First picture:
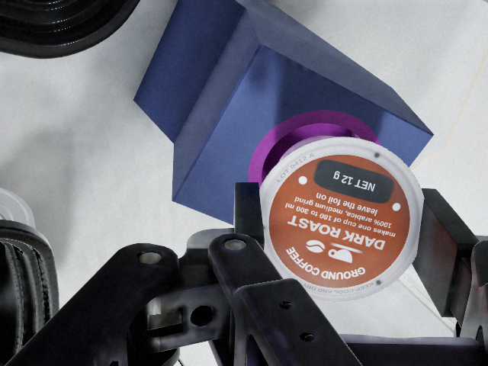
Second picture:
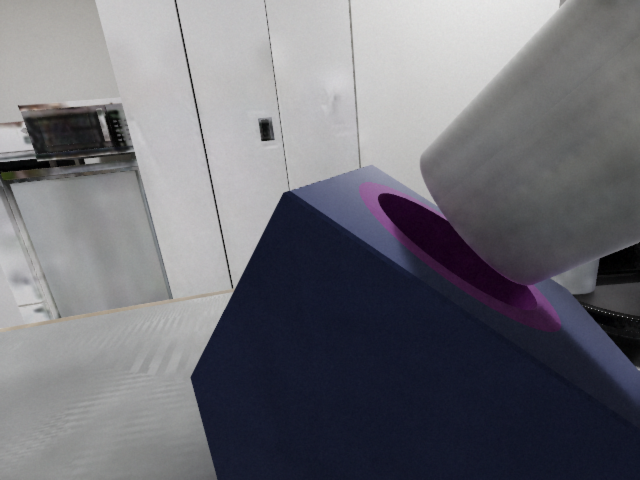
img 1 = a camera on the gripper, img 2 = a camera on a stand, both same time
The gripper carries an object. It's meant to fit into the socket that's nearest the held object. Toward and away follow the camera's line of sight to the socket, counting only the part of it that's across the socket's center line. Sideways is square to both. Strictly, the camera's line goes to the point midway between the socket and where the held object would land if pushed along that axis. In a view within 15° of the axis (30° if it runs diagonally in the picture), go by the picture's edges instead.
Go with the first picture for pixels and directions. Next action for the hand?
Tilt the object's back end 18 deg to the far side, pivoting on its leading end. Then push it straight in.
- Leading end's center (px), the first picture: (322, 184)
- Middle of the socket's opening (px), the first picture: (316, 173)
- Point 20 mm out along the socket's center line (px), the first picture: (328, 201)
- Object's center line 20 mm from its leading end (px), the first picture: (328, 199)
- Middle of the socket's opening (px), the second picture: (453, 242)
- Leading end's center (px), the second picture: (474, 215)
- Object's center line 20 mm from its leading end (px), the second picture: (566, 151)
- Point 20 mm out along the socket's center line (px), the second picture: (514, 170)
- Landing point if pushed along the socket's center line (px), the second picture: (452, 242)
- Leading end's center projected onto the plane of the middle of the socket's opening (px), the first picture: (317, 173)
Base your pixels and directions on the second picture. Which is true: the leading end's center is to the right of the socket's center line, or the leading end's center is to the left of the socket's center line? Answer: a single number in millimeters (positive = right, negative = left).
-0.4
